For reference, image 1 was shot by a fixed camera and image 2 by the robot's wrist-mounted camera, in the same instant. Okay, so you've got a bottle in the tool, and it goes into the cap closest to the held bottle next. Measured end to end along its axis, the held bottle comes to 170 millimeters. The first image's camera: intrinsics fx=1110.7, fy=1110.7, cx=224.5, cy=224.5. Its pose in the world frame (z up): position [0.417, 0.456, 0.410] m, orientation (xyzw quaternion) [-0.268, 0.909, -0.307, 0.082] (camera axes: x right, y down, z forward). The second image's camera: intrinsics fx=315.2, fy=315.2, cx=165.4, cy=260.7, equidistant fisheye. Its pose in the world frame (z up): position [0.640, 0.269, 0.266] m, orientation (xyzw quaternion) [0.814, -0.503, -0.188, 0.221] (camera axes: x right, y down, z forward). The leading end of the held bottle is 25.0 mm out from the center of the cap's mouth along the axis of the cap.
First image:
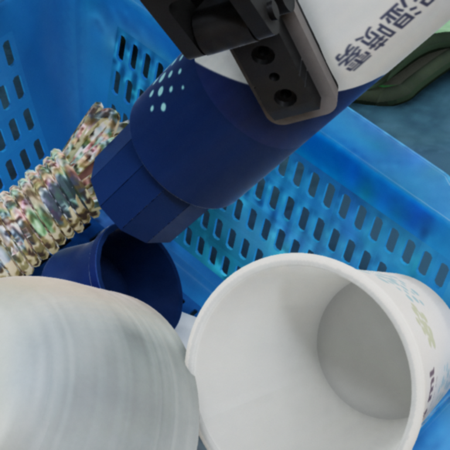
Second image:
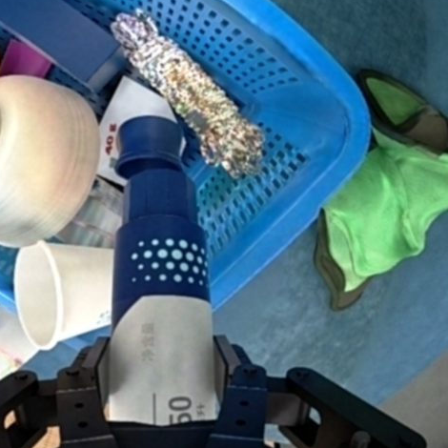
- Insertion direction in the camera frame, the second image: [0.02, -0.99, 0.14]
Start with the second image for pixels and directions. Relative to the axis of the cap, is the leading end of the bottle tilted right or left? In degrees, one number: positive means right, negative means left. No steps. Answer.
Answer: -1
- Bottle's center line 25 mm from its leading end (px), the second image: (160, 228)
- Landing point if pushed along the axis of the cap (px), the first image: (92, 218)
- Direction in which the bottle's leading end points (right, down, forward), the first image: [-0.59, 0.49, 0.64]
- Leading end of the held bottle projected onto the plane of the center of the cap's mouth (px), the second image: (161, 152)
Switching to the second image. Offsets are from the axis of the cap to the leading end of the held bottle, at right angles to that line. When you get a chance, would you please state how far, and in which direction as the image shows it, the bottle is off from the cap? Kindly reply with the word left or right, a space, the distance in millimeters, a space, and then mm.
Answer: right 7.6 mm
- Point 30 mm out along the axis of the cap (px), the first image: (199, 254)
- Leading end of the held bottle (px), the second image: (160, 190)
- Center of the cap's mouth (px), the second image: (148, 171)
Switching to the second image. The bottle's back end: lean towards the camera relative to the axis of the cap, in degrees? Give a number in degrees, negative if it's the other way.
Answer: 14
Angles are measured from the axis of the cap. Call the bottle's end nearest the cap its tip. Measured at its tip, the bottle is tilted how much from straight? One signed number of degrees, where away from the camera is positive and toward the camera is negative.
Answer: +14°
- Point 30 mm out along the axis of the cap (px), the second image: (147, 212)
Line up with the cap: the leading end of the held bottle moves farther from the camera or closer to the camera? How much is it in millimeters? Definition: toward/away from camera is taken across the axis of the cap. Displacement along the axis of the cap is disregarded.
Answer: 29.9 mm farther
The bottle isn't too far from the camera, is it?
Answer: No, it isn't.
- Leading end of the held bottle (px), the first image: (140, 194)
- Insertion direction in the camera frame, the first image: [-0.76, 0.34, 0.56]
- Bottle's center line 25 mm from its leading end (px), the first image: (179, 157)
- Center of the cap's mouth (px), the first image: (140, 279)
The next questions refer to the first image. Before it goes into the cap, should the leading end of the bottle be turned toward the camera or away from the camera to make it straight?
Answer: toward
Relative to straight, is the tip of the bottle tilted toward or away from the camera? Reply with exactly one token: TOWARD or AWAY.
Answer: AWAY
